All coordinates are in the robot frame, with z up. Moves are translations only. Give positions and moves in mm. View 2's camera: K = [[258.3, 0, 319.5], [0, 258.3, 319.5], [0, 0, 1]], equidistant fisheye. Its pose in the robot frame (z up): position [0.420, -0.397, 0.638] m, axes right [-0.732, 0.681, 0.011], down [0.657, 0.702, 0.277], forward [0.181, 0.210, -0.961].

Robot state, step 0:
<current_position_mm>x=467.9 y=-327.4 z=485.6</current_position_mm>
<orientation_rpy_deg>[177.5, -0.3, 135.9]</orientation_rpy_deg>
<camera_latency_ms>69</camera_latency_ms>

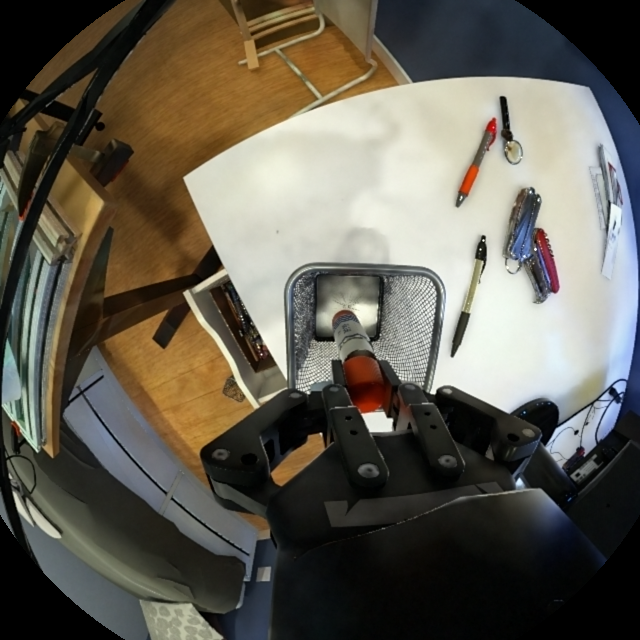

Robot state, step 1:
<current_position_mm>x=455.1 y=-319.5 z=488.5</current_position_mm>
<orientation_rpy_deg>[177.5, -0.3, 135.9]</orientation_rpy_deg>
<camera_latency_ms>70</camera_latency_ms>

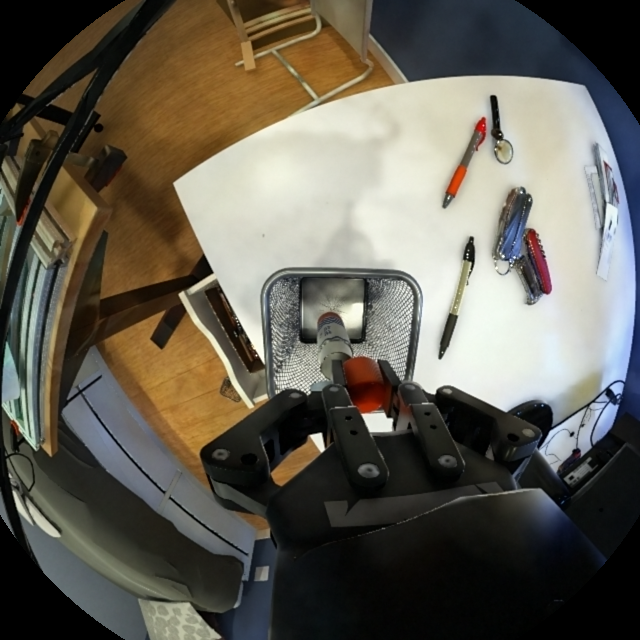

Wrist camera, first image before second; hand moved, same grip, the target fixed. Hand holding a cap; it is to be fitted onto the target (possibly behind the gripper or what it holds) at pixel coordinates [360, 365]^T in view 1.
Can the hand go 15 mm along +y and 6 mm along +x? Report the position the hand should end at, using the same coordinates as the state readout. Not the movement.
x=461.1 y=-304.5 z=488.5
